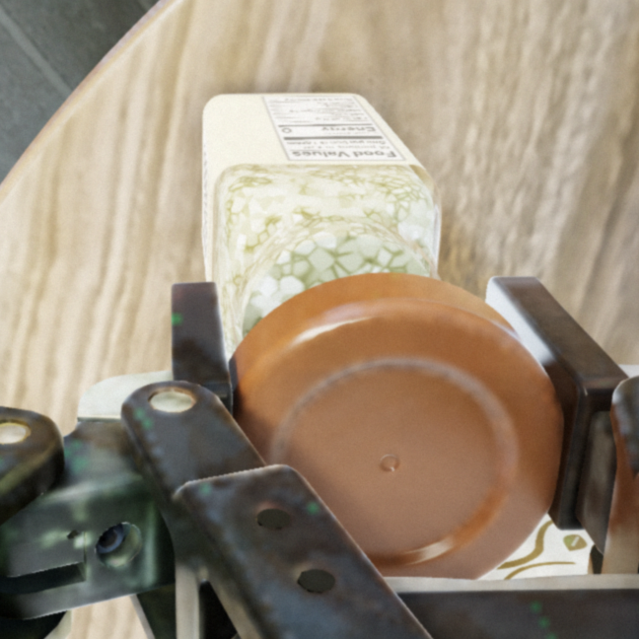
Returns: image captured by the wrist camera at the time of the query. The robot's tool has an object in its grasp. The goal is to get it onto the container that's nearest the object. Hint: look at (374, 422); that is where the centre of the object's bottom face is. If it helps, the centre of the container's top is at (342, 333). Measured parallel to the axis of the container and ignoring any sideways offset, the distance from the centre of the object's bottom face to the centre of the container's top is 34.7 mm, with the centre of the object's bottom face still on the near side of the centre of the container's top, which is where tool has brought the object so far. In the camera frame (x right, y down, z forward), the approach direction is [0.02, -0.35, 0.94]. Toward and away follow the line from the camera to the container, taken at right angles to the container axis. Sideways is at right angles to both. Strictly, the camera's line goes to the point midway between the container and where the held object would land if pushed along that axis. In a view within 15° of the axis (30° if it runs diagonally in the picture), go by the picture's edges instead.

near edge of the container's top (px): (306, 236)
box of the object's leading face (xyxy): [212, 271, 540, 559]
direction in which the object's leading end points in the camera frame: [0.03, -0.34, 0.94]
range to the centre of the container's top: 18.4 cm
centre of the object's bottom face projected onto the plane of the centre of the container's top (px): (336, 322)

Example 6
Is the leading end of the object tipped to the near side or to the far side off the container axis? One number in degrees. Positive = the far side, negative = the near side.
0.9

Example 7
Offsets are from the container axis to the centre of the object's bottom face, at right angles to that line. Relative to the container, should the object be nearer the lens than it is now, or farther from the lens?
Farther

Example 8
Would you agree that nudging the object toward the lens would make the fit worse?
Yes
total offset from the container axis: 2 mm
